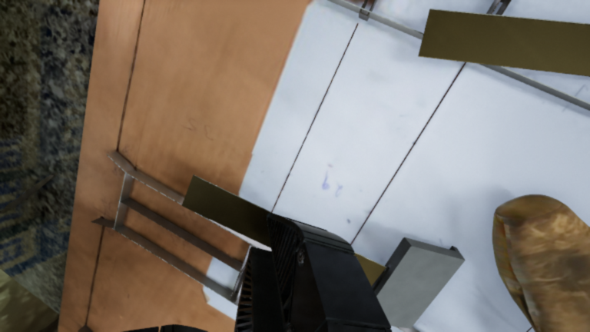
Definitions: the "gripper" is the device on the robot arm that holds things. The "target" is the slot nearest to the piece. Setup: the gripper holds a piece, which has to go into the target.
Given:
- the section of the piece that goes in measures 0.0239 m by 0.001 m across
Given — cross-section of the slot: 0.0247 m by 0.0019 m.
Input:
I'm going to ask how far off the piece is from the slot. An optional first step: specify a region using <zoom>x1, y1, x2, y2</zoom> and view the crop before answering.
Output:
<zoom>330, 210, 430, 310</zoom>
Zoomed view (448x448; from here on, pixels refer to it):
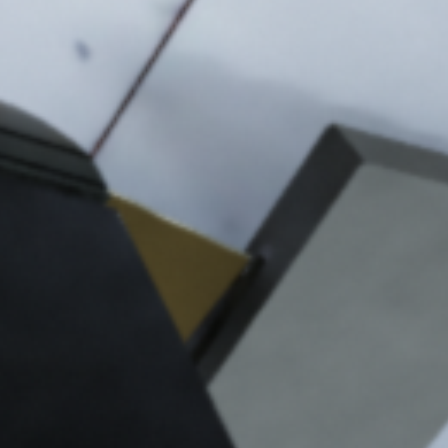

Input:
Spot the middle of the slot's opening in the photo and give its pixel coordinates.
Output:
(220, 319)

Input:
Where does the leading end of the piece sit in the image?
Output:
(205, 313)

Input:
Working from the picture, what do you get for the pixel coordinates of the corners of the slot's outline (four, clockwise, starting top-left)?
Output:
(259, 251), (266, 261), (183, 384), (177, 373)

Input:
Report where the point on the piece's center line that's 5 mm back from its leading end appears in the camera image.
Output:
(175, 299)

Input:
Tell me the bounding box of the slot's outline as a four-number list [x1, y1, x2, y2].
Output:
[177, 251, 266, 384]

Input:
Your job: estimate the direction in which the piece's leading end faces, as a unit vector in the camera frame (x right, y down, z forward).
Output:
[0.89, 0.44, 0.06]

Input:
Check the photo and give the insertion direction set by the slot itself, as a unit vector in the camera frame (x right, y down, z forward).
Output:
[0.92, 0.30, 0.26]

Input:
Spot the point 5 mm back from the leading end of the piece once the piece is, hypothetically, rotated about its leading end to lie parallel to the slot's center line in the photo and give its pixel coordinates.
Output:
(176, 307)

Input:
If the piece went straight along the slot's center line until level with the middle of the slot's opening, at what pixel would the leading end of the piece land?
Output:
(220, 316)

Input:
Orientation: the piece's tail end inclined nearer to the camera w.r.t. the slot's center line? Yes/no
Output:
No

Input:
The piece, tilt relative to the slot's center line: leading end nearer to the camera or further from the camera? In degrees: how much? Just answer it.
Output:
7.5° nearer

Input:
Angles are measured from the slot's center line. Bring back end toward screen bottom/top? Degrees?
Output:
Toward screen bottom, 12.3°

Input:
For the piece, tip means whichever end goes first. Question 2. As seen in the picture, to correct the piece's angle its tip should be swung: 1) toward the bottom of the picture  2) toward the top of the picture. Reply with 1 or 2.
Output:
2
